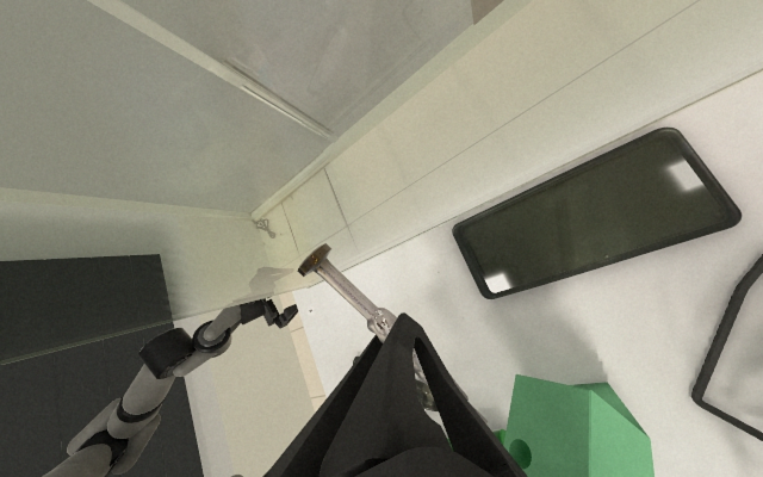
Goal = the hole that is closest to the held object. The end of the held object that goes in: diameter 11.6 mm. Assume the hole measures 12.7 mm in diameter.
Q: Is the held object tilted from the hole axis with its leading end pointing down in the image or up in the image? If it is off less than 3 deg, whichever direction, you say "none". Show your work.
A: Leading end at (486, 421)
50 mm back along its center line: (420, 360)
If it were straight, that would be at (416, 372)
The difference has a component of 12.3 px up in the image
At about 2.13 px/mm, that's 12.3 / 2.13 = 5.8 mm
Its tail end leans asin(5.8 / 50) = 7° that way, so its leading end points down in the image
So: Down

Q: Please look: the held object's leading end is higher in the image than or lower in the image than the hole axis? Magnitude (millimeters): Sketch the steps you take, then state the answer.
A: Leading end at (486, 421), hole at (519, 453)
Gap along the axis ≈ 29.0 mm
Pushed straight in, it lands at (522, 447)
Its miss has a component of 6.5 px up in the image
Scale that way ≈ 2.09 px/mm
Offset = 6.5 / 2.09 = 3.1 mm
So: Higher, 3.1 mm

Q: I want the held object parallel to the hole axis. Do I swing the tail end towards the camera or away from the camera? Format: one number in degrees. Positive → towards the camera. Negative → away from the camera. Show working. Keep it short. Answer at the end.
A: Leading end at (486, 421)
50 mm back along its center line: (420, 360)
If it were straight, that would be at (416, 372)
The difference has a component of 1.9 px away from the camera
At about 1.16 px/mm, that's 1.9 / 1.16 = 1.6 mm
Its tail end leans asin(1.6 / 50) = 2° that way, so its leading end points towards the camera
So: 2
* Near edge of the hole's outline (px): (531, 461)
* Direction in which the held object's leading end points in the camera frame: [0.71, 0.70, 0.08]
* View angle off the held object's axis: 44 deg
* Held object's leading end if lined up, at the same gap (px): (483, 427)
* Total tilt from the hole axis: 7 deg
